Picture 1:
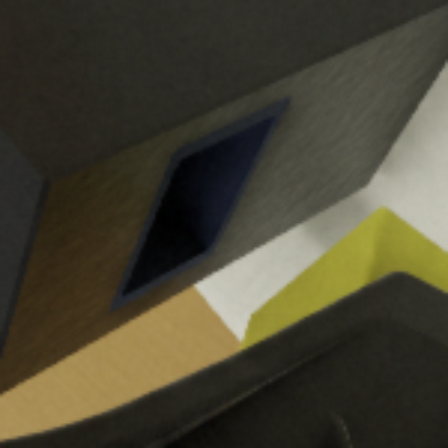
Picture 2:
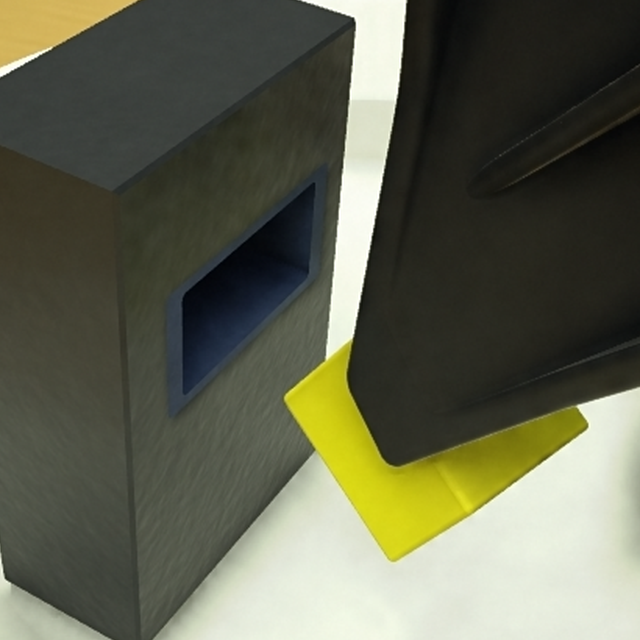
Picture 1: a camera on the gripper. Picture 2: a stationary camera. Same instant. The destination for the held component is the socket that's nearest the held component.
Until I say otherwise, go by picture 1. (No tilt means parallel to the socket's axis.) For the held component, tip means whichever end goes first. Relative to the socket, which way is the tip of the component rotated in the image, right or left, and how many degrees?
Left, 14.4 degrees
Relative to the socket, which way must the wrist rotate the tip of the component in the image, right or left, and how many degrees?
Right, 14.4 degrees
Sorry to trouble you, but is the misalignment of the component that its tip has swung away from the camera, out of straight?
No
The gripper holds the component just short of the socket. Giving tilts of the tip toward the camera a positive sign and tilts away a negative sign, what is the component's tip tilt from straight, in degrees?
+31.0°
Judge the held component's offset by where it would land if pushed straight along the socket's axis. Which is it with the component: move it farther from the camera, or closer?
Move it farther from the camera, 1.7 mm.
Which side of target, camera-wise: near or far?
Near.
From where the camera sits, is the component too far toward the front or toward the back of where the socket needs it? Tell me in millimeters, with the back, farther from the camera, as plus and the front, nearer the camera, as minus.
-1.7 mm
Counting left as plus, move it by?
2.5 mm
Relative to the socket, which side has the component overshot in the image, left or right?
Right
